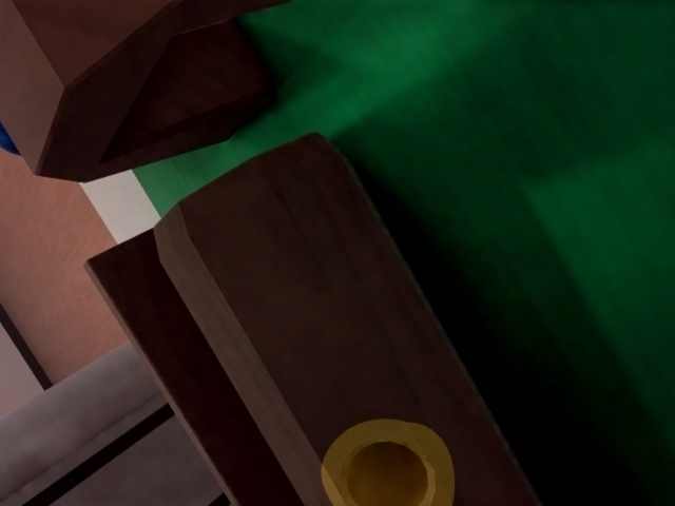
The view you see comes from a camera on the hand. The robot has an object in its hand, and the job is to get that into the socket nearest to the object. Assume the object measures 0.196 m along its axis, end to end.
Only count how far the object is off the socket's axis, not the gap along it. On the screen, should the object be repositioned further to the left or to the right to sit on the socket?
It should be repositioned further to the right.

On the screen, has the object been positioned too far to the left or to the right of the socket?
It has been positioned too far to the left.

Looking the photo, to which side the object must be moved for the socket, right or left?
Right

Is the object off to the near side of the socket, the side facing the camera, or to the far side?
far

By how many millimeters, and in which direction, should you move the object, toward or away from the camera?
8.8 mm toward the camera
